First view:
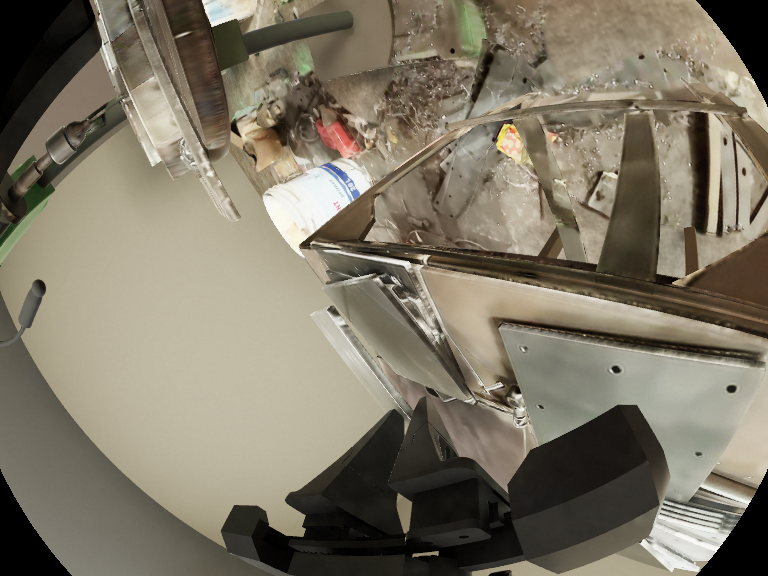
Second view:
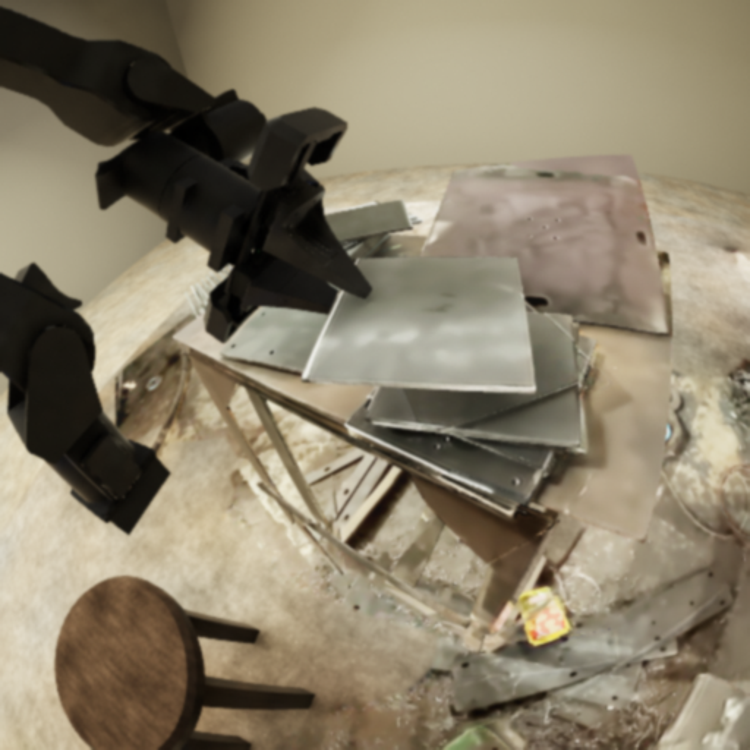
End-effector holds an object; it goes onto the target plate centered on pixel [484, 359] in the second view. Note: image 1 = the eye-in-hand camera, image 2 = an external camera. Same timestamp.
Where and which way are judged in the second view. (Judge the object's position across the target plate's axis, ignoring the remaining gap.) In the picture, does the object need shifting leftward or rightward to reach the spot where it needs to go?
It needs shifting rightward.

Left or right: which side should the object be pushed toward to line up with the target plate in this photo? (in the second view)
right

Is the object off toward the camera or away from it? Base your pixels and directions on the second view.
away

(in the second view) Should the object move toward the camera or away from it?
toward

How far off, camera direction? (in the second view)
7.2 mm too far from the camera.

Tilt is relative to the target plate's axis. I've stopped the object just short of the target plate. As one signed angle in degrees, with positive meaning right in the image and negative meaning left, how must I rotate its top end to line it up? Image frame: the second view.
-3°

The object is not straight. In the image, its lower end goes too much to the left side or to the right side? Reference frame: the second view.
left

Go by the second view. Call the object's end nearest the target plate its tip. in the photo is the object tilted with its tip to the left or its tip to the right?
left

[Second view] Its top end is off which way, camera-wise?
Toward the camera.

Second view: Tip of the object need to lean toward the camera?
Yes

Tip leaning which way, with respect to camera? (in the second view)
Away from the camera.

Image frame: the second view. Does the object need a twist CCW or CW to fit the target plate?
It needs a 7° twist CW.

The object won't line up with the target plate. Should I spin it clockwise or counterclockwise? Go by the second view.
Spin it 7° clockwise.

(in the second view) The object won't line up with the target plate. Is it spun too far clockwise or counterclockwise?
It's spun 7° too far counterclockwise.
